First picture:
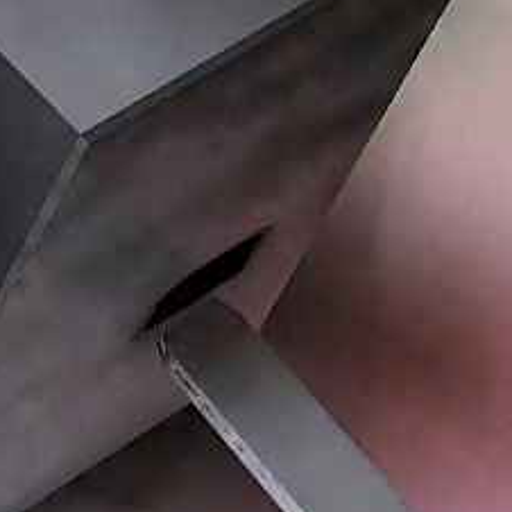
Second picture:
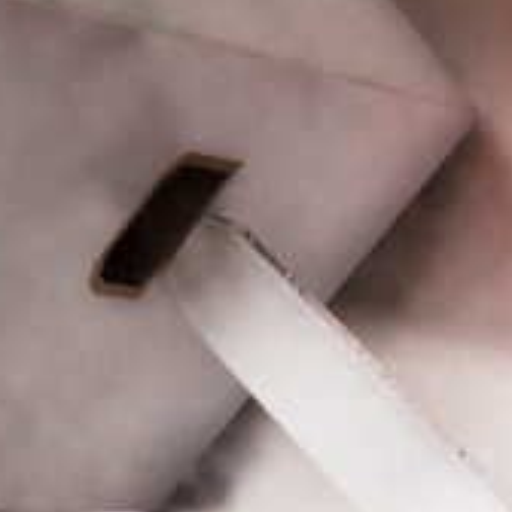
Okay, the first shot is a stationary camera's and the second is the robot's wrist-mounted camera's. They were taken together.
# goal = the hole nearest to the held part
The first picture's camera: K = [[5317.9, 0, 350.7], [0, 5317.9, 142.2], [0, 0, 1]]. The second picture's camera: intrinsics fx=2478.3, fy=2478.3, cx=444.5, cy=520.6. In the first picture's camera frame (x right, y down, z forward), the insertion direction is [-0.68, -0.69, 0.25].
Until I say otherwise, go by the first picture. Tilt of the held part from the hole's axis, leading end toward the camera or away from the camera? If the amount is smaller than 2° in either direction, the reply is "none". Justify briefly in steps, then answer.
Leading end at (184, 318)
10 mm back along its center line: (271, 415)
If it were straight, that would be at (272, 409)
The difference has a component of 4.6 px away from the camera
At about 2.97 px/mm, that's 4.6 / 2.97 = 1.5 mm
Its back end leans asin(1.5 / 10) = 9° that way, so its leading end points toward the camera
Answer: Toward

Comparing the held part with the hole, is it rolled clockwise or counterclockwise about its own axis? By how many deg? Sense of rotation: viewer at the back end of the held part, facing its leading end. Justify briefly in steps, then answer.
Across its leading end, its midline runs from (155, 341) to (214, 296)
Matched to the hole, that would run from (154, 341) to (214, 296)
So it's rolled about 1° clockwise
Answer: 1° clockwise

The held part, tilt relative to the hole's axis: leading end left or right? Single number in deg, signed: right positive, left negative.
2

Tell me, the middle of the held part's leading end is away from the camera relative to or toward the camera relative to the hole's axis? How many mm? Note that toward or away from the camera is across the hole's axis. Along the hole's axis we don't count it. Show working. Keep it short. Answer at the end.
The first picture: leading end at (184, 318), hole at (203, 280)
The second picture: leading end at (187, 246), hole at (158, 226)
Let g be the gap along the axis, d the offset away from the first picture's camera, and s the offset to the right in the first picture
s ≈ -3.1 mm
In the first picture it looks 1.1 mm out along the axis: 0.97 g + 0.25 d = 1.1
In the second picture it looks 1.0 mm across the axis (right is positive): 0.94 d + 0.34 s = 1.0
Solving: g = 0.6 mm, d = 2.2 mm
Answer: 2.2 mm away

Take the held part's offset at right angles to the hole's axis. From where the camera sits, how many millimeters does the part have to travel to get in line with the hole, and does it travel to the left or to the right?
3.1 mm, to the right
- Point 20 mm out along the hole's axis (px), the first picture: (382, 463)
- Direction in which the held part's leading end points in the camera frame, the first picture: [-0.67, -0.74, 0.10]
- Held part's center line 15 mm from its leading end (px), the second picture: (315, 381)
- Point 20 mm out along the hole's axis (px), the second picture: (296, 424)
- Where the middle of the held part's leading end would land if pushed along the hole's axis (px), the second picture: (184, 241)
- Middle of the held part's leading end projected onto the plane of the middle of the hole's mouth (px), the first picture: (179, 313)

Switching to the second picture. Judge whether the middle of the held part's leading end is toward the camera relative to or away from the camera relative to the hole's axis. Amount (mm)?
3.6 mm away

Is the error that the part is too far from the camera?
Yes
